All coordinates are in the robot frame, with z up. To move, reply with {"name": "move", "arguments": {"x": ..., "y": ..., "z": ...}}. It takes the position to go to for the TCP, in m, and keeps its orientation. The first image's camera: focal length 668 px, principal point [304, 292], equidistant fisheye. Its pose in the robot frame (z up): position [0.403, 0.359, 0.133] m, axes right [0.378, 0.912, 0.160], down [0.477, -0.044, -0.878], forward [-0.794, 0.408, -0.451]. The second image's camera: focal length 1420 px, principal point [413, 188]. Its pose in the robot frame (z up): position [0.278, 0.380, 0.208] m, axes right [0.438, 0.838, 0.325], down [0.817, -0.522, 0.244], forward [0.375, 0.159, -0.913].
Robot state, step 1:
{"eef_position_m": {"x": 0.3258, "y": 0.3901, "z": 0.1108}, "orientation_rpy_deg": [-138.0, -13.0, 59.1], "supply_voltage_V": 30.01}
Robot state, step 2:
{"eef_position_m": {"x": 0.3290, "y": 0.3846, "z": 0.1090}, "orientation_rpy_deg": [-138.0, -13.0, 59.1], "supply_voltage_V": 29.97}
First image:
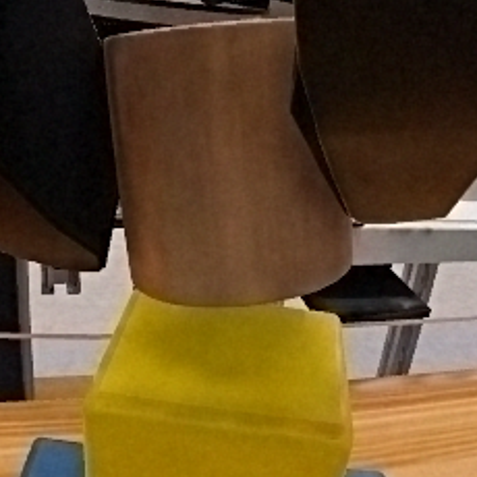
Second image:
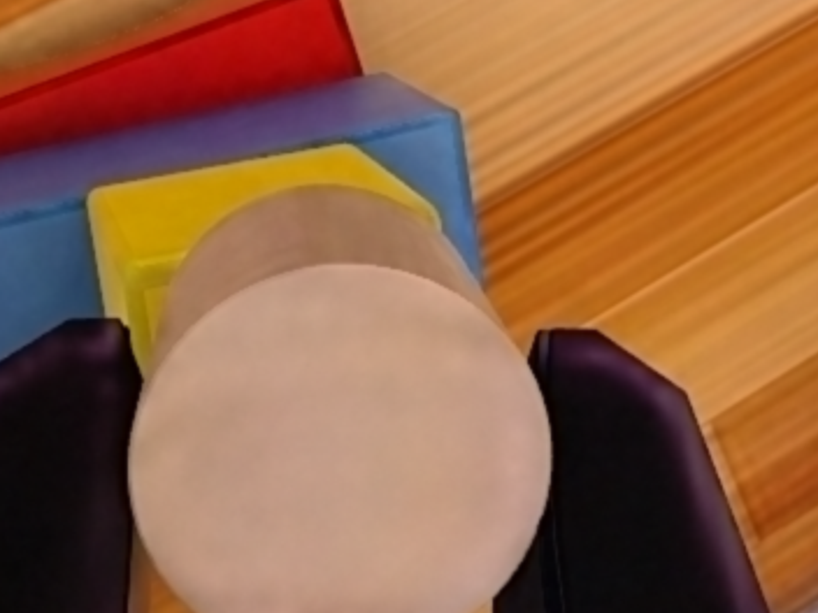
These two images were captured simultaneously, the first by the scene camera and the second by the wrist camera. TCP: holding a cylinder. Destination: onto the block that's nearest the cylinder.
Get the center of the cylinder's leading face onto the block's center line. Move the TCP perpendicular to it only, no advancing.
{"name": "move", "arguments": {"x": 0.3355, "y": 0.3818, "z": 0.1090}}
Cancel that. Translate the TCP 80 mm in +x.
{"name": "move", "arguments": {"x": 0.4090, "y": 0.3846, "z": 0.1090}}
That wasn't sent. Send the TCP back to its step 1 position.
{"name": "move", "arguments": {"x": 0.3258, "y": 0.3901, "z": 0.1108}}
